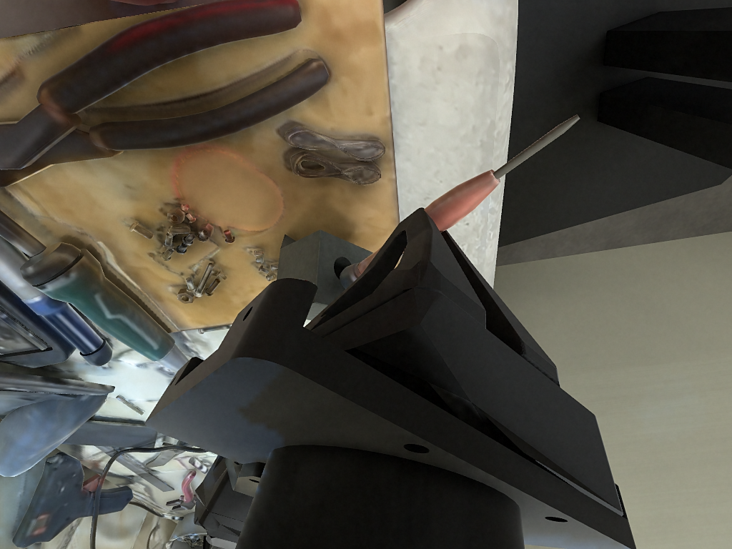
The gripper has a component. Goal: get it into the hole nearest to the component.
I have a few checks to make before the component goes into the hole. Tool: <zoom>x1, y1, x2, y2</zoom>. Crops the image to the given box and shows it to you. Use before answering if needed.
<zoom>300, 220, 410, 330</zoom>
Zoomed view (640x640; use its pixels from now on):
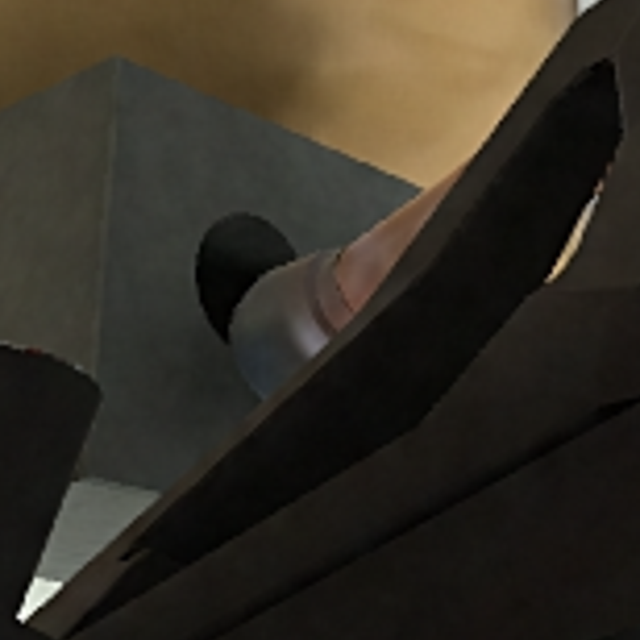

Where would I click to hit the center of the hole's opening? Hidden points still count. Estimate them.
[253, 286]

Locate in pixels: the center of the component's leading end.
[275, 360]

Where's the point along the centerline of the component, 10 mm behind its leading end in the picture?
[339, 314]

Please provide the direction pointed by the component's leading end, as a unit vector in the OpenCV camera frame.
[-0.61, 0.43, 0.67]

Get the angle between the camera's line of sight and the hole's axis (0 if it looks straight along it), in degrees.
45

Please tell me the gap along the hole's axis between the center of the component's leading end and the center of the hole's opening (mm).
3.7

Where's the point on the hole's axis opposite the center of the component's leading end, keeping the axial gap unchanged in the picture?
[279, 277]

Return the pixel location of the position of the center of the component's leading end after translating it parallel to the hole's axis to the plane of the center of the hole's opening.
[249, 367]

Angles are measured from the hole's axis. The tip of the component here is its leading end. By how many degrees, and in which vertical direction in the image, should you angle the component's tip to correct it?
14° up

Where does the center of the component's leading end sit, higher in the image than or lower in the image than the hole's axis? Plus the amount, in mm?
7.3 mm lower

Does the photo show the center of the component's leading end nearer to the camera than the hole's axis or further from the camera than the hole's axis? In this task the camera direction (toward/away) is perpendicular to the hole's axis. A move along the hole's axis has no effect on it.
nearer

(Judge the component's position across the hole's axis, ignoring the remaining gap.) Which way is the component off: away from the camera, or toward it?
toward
